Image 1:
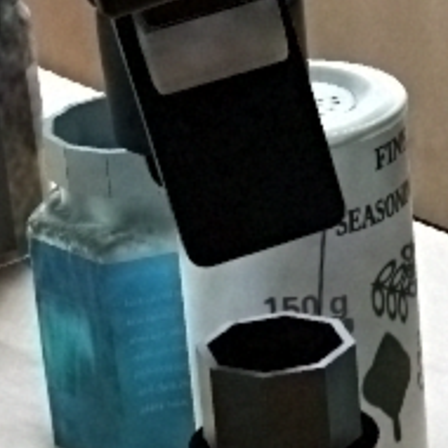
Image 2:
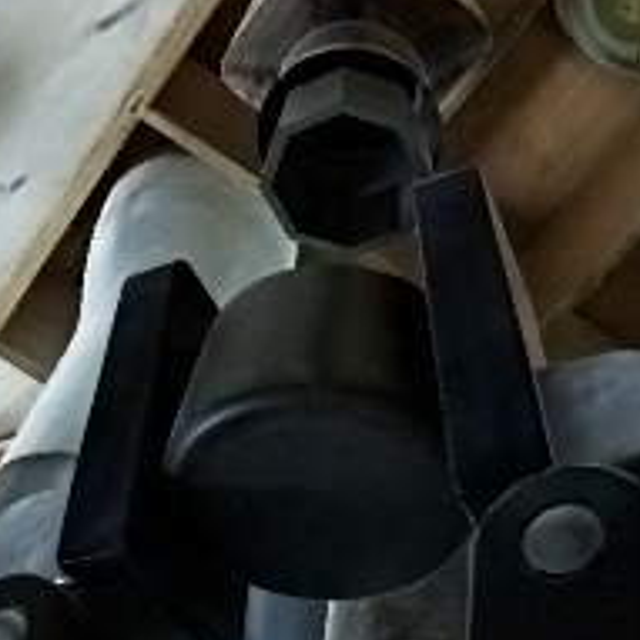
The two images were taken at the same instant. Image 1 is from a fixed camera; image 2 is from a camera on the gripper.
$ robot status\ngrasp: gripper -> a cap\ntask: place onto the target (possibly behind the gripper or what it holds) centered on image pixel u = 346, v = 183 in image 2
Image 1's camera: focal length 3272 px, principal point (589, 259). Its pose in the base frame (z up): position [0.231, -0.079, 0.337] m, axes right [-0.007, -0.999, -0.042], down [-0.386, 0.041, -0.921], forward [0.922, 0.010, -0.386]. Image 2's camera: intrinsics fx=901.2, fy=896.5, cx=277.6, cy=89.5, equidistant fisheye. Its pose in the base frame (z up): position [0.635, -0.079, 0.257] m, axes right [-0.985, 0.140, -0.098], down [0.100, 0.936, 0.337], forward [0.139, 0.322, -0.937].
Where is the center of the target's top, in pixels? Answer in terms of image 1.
(275, 343)

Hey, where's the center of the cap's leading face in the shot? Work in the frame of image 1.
(212, 124)

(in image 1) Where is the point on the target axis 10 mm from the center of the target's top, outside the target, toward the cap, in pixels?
(269, 276)

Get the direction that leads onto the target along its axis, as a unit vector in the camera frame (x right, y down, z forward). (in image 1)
[0.04, 0.92, 0.39]

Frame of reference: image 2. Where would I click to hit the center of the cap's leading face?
(335, 376)

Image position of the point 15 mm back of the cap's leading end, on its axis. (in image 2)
(325, 483)

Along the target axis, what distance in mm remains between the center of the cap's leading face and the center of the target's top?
32 mm

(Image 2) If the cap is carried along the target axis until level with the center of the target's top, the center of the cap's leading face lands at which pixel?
(346, 224)

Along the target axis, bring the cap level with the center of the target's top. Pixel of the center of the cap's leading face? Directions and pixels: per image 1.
(232, 343)

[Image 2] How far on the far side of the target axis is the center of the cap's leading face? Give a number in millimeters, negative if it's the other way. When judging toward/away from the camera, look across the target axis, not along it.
+6

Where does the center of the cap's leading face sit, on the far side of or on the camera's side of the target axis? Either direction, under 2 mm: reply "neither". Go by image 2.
far side
